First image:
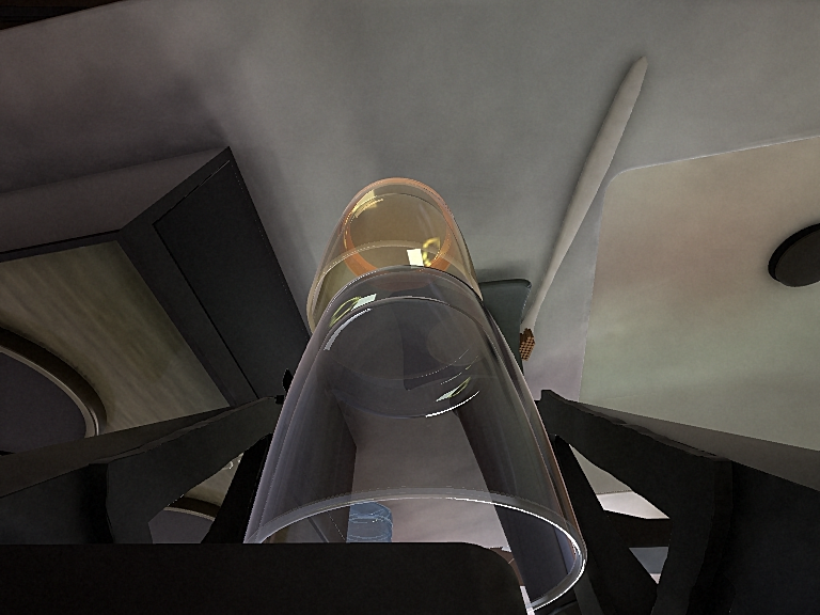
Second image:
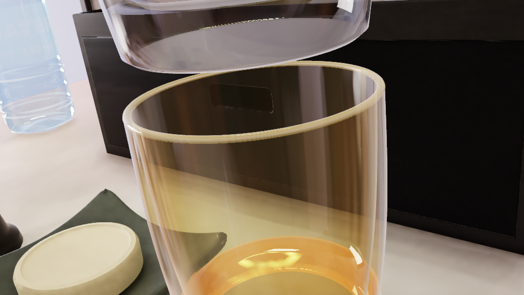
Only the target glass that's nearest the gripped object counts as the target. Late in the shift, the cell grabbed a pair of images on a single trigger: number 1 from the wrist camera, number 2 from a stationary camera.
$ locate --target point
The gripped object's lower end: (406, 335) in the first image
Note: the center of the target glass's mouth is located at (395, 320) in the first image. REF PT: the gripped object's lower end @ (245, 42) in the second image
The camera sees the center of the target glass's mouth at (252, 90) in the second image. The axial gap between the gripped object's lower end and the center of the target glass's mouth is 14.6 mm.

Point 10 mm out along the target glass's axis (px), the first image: (395, 336)
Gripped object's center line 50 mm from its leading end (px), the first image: (410, 457)
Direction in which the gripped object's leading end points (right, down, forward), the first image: [-0.03, -0.59, 0.81]
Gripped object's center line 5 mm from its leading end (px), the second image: (242, 22)
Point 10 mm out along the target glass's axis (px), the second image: (248, 55)
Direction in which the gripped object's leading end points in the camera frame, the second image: [0.12, 0.91, 0.39]
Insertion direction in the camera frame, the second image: [0.12, 0.92, 0.37]
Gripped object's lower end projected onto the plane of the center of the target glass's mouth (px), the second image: (252, 97)
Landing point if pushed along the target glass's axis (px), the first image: (406, 311)
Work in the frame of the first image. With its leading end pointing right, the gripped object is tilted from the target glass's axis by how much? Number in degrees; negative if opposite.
-0.9
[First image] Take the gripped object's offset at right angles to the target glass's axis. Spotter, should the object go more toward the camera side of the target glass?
No
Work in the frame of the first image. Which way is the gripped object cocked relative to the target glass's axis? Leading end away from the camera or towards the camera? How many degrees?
Away, 1.0°
